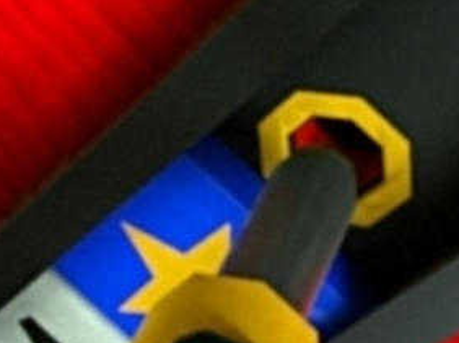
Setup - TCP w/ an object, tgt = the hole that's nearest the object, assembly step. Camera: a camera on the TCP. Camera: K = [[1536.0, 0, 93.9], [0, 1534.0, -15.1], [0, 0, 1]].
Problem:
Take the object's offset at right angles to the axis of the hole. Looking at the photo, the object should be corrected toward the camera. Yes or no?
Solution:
No
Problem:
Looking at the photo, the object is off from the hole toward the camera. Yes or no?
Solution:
Yes
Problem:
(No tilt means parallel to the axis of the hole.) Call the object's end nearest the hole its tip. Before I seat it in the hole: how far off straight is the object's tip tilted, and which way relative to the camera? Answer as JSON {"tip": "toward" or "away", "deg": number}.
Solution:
{"tip": "away", "deg": 2}
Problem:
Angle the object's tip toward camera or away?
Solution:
toward
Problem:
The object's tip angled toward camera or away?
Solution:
away
